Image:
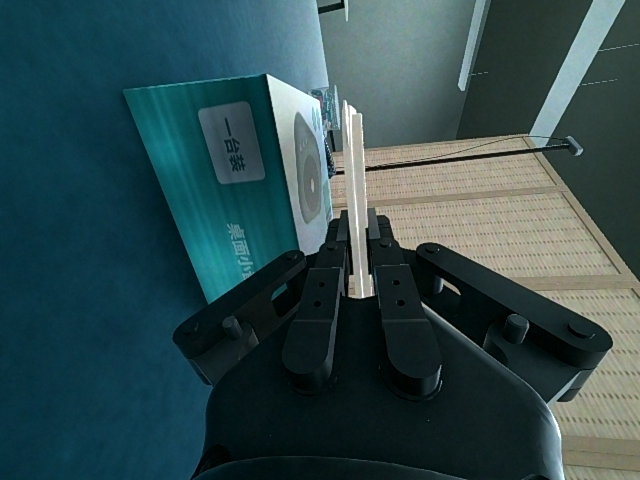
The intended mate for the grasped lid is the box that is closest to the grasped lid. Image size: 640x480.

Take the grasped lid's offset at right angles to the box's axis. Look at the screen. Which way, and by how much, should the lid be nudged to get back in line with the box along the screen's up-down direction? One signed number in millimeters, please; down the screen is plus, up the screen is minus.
-3.3 mm

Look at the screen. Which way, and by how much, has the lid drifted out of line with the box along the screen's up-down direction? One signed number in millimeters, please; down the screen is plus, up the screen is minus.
+3.3 mm

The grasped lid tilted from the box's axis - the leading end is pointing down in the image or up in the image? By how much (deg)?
0 degrees

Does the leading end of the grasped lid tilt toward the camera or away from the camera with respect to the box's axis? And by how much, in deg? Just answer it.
0 degrees

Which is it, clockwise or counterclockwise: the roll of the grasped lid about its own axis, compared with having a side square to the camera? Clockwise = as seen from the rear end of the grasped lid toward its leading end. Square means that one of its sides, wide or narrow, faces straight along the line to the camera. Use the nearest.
Counterclockwise

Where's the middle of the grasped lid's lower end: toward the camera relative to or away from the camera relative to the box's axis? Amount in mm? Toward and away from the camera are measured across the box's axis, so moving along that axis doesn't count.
Hard to tell from this view: somewhere between 26.0 mm toward and 6.0 mm toward. I'd look again from closer, or from another side.
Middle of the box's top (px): (317, 194)
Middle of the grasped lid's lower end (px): (355, 194)
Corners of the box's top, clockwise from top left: (266, 73), (318, 97), (335, 237), (315, 331)
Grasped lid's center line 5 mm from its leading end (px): (361, 194)
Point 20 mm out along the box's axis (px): (339, 192)
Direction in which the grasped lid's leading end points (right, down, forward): [-0.98, 0.06, 0.19]
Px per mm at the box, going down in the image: 1.1
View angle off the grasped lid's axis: 88 degrees
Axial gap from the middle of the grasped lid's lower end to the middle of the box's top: 34.7 mm
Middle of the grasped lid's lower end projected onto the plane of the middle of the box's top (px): (314, 198)
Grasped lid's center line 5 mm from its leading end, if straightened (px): (361, 194)
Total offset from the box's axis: 14.2 mm
